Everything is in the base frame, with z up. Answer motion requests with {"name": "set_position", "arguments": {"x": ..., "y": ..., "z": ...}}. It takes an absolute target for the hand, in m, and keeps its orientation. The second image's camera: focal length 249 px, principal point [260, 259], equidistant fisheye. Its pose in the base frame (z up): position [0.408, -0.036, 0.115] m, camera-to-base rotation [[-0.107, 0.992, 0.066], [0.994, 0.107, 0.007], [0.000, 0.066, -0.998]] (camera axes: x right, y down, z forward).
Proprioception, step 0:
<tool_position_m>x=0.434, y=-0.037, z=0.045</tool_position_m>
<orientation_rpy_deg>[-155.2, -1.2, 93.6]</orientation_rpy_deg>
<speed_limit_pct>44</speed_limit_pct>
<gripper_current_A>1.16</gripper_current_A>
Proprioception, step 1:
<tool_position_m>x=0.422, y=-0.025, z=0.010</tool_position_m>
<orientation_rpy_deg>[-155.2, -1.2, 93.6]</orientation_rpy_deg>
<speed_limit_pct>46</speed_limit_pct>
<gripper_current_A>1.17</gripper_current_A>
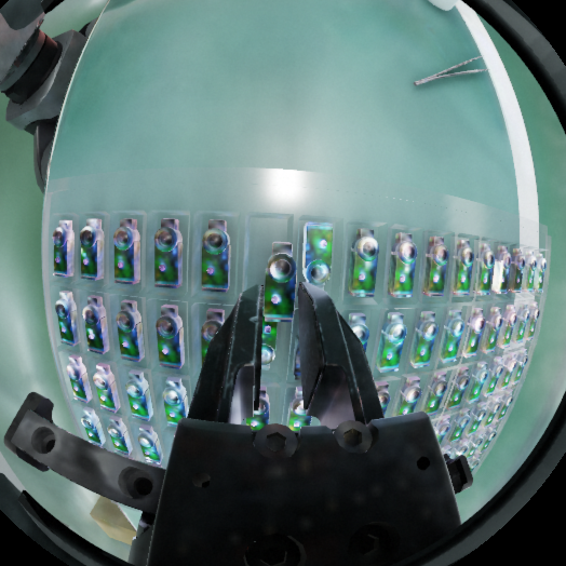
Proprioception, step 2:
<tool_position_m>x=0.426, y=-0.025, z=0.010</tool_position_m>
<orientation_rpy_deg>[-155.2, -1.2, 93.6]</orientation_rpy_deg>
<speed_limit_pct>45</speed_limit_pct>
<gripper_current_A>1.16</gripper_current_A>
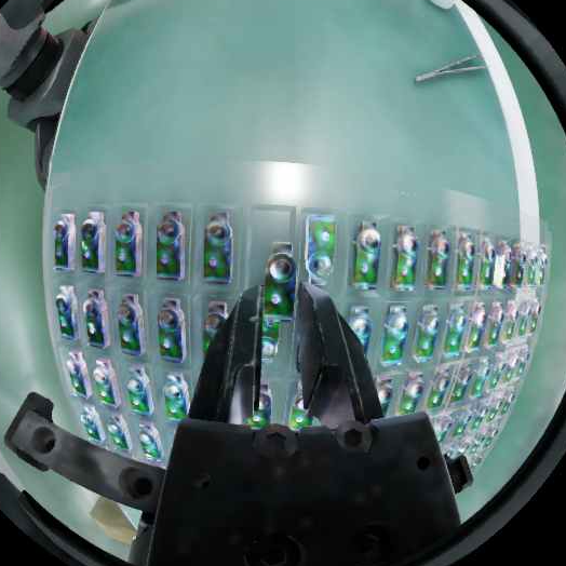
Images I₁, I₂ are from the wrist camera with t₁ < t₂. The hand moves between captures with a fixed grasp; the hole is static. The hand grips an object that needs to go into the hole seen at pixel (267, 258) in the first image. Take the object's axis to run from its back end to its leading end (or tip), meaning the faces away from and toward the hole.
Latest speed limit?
45%
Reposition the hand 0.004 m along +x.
{"name": "set_position", "arguments": {"x": 0.430, "y": -0.025, "z": 0.010}}
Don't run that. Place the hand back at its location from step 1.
{"name": "set_position", "arguments": {"x": 0.422, "y": -0.025, "z": 0.010}}
